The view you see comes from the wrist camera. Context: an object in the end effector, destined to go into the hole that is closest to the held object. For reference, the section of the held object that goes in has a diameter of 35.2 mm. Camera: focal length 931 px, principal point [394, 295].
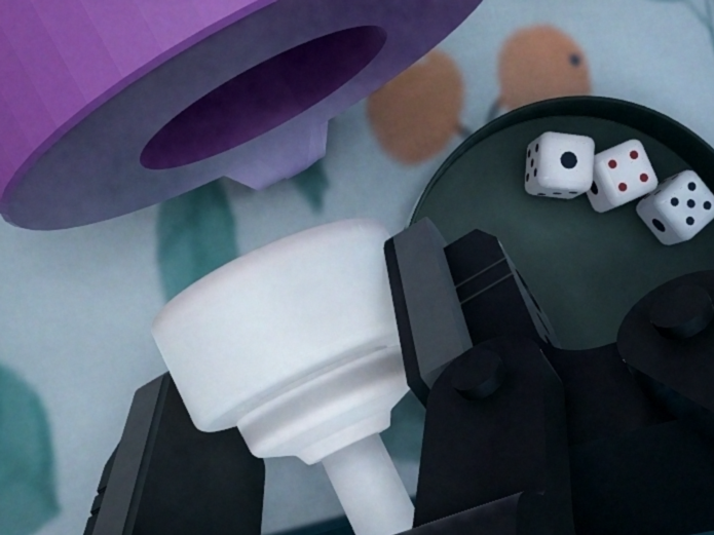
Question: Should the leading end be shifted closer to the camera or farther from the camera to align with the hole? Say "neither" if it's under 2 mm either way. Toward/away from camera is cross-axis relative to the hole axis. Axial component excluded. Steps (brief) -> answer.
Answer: Leading end at [269, 278], hole at [265, 101]
Gap along the axis ≈ 21.1 mm
Pushed straight in, it lands at [196, 145]
Its miss has a component of 6.0 px farther from the camera
Scale that way ≈ 1.64 px/mm
Offset = 6.0 / 1.64 = 3.7 mm
Final answer: Closer
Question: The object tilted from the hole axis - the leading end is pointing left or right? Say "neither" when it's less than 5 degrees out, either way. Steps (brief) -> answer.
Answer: Leading end at [269, 278]
30 mm back along its center line: [364, 475]
If it were straight, that would be at [373, 466]
The difference has a component of 10.6 px left
At about 7.35 px/mm, that's 10.6 / 7.35 = 1.4 mm
Its tail end leans asin(1.4 / 30) = 3° that way, so its leading end points right
Final answer: neither
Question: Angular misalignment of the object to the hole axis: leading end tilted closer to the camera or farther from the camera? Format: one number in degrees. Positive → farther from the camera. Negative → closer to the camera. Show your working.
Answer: If it were straight, the object would be seen about 87° from end-on
It's seen about 76° from end-on
Its tail end leans 87 - 76 = 11° closer to the camera, so its leading end points farther from the camera
Final answer: 11
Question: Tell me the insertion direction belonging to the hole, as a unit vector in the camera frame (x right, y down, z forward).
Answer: [-0.48, -0.88, -0.02]
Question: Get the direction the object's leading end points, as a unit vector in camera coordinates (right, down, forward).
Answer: [-0.44, -0.88, 0.16]
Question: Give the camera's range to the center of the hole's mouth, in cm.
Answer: 13.0 cm
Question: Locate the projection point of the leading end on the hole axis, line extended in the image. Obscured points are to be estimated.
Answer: [340, 238]
